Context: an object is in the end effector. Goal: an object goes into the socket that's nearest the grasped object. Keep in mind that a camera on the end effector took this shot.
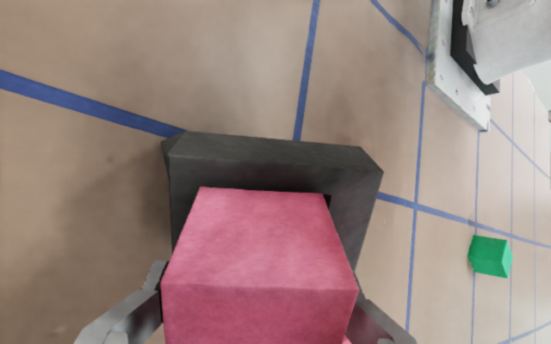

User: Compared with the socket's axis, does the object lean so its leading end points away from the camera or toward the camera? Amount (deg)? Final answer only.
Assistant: Toward, 1.0 degrees
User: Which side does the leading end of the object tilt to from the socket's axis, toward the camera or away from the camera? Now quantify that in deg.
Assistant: Toward, 1.0 degrees
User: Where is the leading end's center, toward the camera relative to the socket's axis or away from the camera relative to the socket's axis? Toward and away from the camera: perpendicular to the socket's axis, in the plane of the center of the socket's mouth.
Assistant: Toward
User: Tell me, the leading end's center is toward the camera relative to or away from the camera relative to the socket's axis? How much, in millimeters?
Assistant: Toward, 3.8 mm
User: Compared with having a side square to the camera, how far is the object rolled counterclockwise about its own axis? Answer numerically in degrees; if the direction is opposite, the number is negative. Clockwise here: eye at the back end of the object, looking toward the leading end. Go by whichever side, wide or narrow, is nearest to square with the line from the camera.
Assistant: -4.1
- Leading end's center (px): (256, 239)
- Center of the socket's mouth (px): (262, 242)
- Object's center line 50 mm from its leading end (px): (256, 329)
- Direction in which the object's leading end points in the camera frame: [-0.06, -0.43, 0.90]
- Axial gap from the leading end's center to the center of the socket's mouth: 1.7 mm
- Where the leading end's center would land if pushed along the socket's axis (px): (256, 236)
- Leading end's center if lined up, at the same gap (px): (262, 244)
